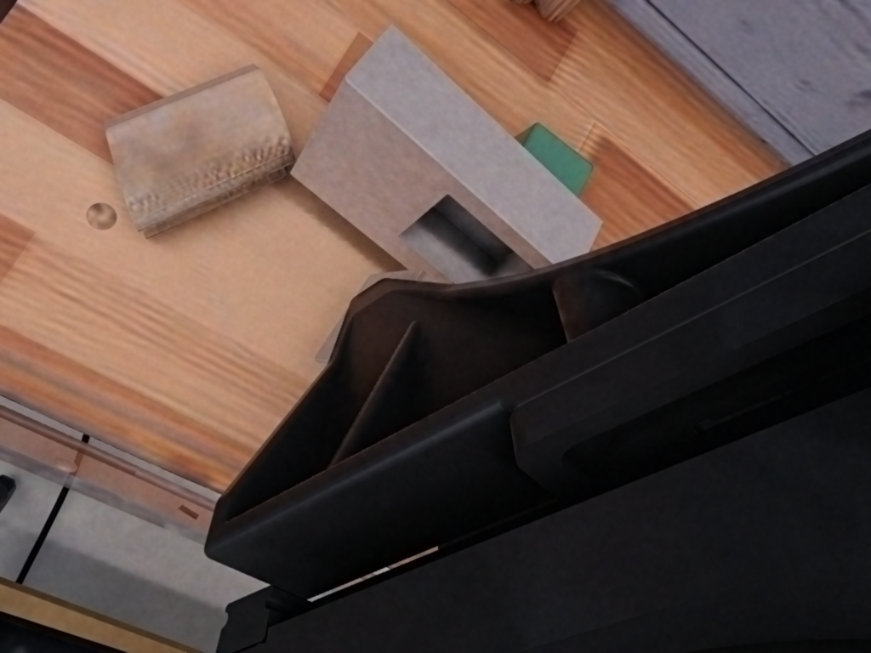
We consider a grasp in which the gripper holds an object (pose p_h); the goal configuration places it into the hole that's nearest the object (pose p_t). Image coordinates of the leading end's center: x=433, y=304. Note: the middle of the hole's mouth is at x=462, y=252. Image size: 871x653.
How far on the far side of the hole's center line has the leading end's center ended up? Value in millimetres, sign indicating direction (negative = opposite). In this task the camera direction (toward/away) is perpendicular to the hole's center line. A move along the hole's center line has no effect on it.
-2.0
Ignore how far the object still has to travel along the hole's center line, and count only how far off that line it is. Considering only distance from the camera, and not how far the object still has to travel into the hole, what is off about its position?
It is too close to the camera
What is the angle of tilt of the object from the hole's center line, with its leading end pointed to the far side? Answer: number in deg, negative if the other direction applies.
-9
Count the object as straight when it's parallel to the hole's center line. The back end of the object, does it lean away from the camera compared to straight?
Yes
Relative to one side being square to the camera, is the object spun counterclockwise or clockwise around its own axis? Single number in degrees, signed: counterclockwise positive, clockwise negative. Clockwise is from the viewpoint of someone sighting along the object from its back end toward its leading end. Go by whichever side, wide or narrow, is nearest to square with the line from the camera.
-27
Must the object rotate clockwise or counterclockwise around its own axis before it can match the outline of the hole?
Counterclockwise
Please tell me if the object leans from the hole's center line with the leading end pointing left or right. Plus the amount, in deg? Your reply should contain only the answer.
1° right
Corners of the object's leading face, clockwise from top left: x=370, y=273, x=423, y=267, x=501, y=337, x=440, y=333
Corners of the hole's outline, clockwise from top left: x=397, y=236, x=447, y=193, x=536, y=270, x=475, y=300
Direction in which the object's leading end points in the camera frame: [0.50, -0.82, 0.29]
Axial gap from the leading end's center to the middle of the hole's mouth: 20.8 mm
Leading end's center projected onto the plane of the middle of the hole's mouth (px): x=466, y=250
